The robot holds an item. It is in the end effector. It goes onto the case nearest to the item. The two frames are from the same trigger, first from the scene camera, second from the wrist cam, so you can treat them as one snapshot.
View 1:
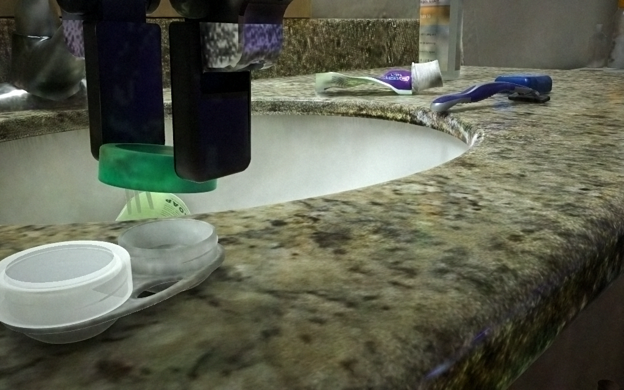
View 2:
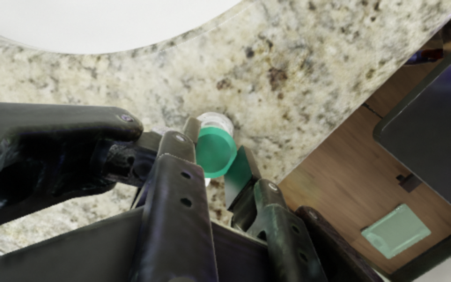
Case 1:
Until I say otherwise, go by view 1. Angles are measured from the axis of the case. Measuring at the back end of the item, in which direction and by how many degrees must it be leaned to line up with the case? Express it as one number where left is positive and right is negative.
+9°
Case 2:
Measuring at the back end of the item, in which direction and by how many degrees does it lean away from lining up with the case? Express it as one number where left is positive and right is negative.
-9°
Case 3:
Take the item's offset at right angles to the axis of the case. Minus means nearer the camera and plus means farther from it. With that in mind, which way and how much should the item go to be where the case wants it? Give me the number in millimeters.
+2.0 mm
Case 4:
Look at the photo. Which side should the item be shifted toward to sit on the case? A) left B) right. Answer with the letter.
B
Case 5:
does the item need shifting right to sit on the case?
yes
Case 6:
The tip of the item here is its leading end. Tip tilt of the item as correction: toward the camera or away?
As correction, the tip should be tilted 5° away from the camera.
